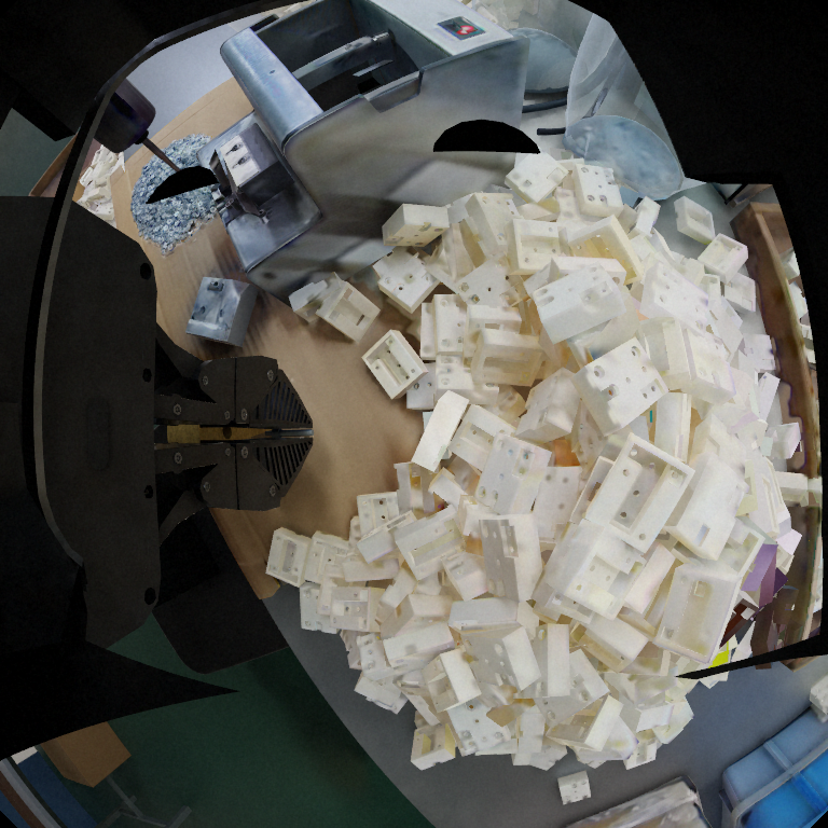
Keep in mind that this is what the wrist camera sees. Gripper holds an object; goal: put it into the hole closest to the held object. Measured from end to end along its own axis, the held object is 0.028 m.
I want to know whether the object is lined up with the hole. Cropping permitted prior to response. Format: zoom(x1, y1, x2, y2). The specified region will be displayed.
zoom(200, 370, 350, 520)
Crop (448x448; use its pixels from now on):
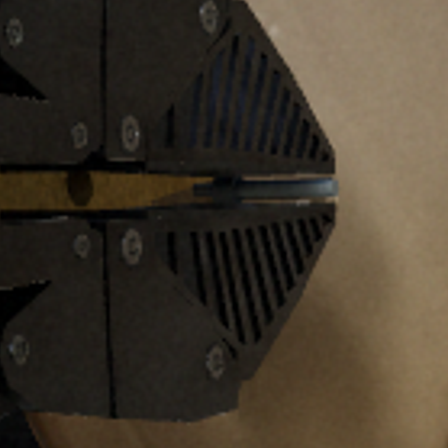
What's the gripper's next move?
Swing the object's rear end 6 degrees toward the top of the picture, pivoting on its leading end. Shift the object 4 mm toward the top of the picture and 1 mm to the near side. Then push it straight in.
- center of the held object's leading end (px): (195, 189)
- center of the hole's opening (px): (79, 184)
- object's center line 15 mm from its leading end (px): (268, 189)
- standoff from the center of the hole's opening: 25 mm
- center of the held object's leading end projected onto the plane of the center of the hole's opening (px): (86, 204)
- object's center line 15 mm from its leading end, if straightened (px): (267, 180)
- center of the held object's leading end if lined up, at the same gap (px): (189, 169)
